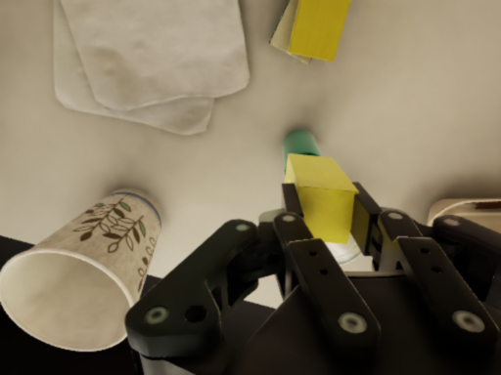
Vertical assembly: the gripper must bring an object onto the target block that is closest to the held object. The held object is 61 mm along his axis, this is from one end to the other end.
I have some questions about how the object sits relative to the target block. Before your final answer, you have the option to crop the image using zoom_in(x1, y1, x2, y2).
zoom_in(220, 130, 370, 280)
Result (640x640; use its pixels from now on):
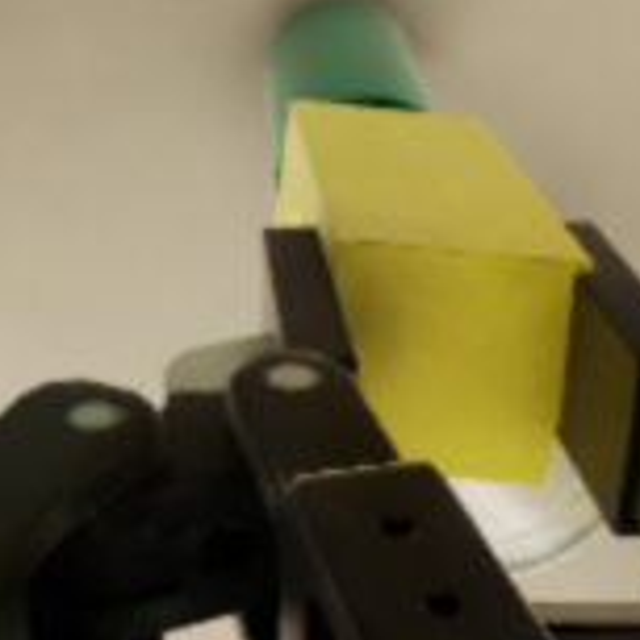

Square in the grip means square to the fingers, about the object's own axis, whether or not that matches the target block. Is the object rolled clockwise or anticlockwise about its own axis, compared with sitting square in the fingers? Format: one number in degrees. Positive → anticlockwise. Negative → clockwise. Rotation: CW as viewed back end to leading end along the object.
-7

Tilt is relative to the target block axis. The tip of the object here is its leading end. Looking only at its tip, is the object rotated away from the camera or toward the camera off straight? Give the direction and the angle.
Away from the camera, 4°

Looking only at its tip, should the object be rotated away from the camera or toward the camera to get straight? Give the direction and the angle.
Toward the camera, 4°

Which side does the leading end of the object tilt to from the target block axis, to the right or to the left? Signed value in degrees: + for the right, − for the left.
-3

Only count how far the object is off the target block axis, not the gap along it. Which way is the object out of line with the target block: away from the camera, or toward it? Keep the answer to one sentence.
It is out of line away from the camera.

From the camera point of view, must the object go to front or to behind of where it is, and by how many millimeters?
To front, 1.6 mm

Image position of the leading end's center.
(370, 197)

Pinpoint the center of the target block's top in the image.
(366, 181)

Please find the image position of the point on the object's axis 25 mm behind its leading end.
(395, 255)

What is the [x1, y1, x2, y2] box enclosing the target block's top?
[276, 98, 457, 260]

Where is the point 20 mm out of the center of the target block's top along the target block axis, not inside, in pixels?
(381, 235)

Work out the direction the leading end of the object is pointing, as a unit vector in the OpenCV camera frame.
[0.03, -0.36, 0.93]

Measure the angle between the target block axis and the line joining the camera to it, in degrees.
24

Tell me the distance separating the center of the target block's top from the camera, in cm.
21.6 cm

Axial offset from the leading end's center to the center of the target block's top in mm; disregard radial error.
2.6 mm

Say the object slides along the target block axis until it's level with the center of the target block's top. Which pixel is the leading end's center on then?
(368, 190)
